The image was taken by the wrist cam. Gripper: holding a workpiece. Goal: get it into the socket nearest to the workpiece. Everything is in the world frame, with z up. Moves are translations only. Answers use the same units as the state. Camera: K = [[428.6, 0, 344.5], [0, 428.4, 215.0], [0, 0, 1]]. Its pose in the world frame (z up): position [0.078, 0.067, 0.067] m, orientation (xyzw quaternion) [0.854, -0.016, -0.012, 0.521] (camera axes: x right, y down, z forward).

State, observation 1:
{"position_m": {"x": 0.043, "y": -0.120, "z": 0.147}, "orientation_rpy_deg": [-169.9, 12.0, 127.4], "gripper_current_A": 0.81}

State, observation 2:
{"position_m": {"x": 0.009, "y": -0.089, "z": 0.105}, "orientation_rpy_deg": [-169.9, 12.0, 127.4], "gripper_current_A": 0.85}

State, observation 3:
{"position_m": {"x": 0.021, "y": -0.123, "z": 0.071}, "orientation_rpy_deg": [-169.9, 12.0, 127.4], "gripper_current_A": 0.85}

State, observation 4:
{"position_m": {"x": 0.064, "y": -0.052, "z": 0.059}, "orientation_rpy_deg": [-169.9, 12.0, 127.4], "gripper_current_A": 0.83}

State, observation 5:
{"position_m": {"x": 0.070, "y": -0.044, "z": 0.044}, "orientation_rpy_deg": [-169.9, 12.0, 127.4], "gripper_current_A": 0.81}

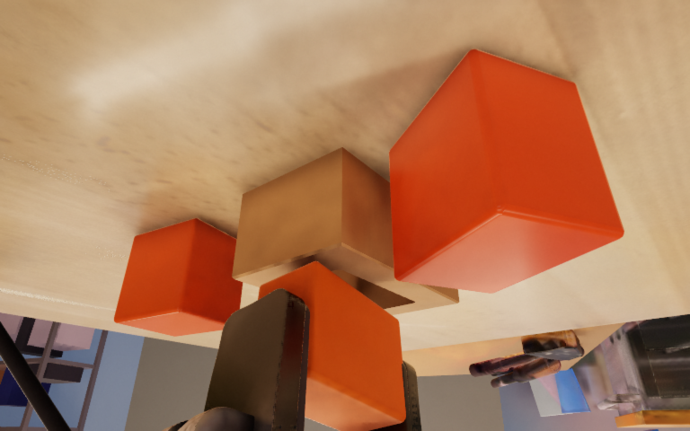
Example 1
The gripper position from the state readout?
{"x": 0.070, "y": -0.044, "z": 0.044}
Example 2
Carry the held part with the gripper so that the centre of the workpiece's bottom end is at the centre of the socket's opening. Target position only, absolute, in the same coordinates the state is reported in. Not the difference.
{"x": 0.074, "y": -0.062, "z": 0.036}
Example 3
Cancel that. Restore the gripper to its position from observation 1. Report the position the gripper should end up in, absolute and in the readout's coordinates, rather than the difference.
{"x": 0.043, "y": -0.120, "z": 0.147}
